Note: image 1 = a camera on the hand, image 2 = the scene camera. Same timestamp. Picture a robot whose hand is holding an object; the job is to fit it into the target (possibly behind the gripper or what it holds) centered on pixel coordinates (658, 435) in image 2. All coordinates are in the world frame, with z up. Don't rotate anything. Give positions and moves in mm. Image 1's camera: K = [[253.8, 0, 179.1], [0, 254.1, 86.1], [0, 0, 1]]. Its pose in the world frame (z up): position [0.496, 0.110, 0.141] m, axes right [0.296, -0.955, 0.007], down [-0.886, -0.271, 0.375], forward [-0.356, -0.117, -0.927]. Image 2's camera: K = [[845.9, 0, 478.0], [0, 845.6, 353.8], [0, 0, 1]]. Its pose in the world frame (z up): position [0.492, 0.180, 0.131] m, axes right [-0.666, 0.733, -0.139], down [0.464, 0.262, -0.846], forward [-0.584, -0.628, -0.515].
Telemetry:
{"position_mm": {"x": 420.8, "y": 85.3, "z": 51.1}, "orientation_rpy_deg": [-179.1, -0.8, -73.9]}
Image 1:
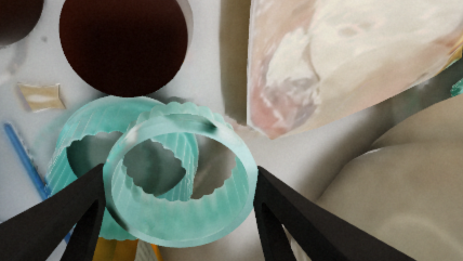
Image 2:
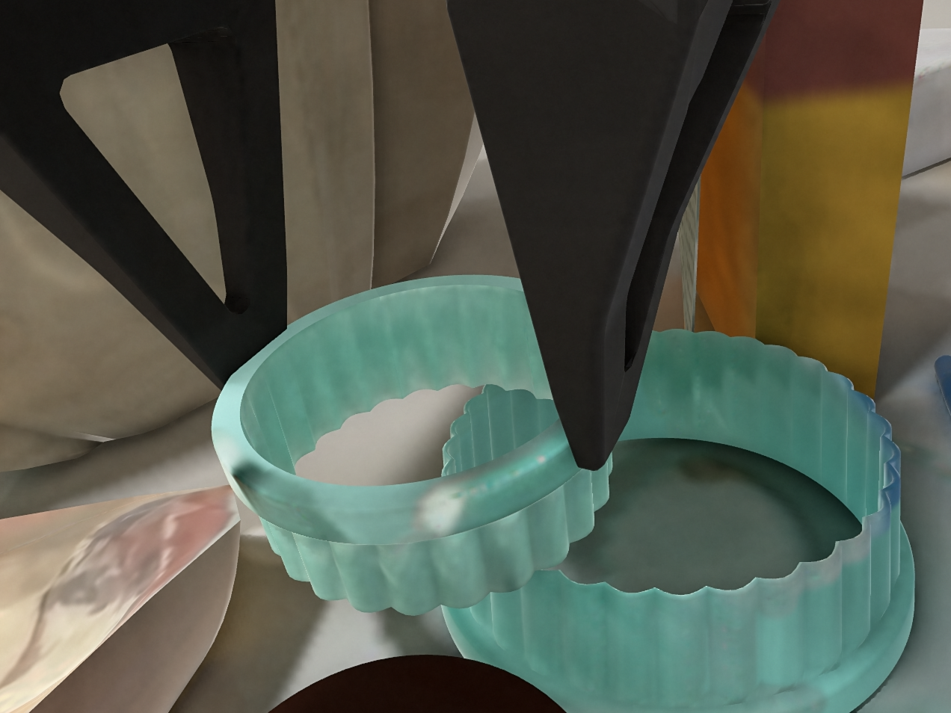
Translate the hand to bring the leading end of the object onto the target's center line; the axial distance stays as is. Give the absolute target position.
{"x": 387.5, "y": 110.2, "z": 51.1}
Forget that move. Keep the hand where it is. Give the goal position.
{"x": 420.8, "y": 85.3, "z": 51.1}
